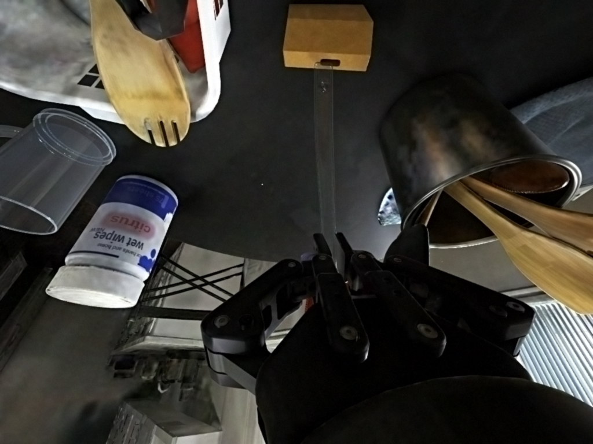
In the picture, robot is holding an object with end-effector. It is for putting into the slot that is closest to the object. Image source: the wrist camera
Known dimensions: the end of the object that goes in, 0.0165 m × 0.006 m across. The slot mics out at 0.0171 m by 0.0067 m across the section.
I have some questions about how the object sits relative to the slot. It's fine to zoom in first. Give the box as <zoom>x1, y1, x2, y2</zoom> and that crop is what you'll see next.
<zoom>280, 30, 380, 130</zoom>
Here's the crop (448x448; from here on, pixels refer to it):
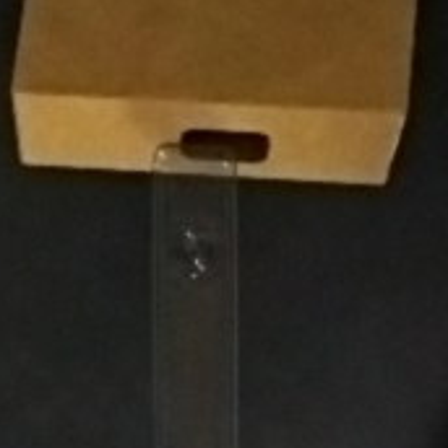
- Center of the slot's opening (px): [224, 146]
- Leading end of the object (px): [194, 152]
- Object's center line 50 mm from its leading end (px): [199, 401]
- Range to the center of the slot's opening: 23.1 cm
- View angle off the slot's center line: 45.2°
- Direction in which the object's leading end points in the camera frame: [-0.01, -0.99, 0.10]
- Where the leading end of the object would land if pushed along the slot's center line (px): [195, 145]

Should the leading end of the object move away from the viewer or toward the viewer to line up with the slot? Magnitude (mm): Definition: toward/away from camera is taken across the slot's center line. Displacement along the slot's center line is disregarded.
Toward, 0.2 mm

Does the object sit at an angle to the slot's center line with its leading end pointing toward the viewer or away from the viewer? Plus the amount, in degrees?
Toward, 2.6°

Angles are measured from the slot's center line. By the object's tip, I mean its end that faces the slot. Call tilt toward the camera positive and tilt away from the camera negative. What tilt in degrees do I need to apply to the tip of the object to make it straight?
-2.6°

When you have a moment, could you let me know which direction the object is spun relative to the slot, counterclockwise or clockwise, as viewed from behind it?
Clockwise

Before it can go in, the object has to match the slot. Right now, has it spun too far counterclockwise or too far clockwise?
clockwise
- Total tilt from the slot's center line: 7.6°
